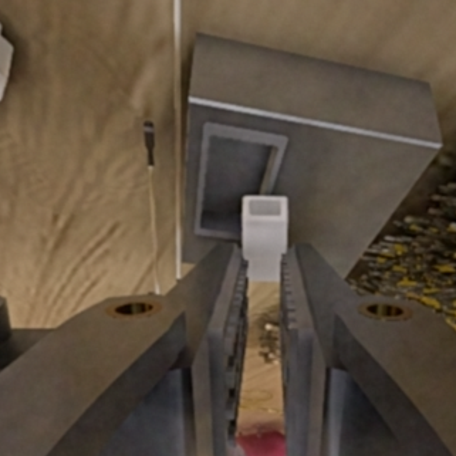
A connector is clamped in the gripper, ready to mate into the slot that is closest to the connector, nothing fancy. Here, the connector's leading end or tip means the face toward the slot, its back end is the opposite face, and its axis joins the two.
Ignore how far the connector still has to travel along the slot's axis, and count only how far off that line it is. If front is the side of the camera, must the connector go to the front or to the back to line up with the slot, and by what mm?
To the front, 10.0 mm.
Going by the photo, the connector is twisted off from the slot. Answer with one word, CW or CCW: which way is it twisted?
CCW
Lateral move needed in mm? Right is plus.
-7.6 mm
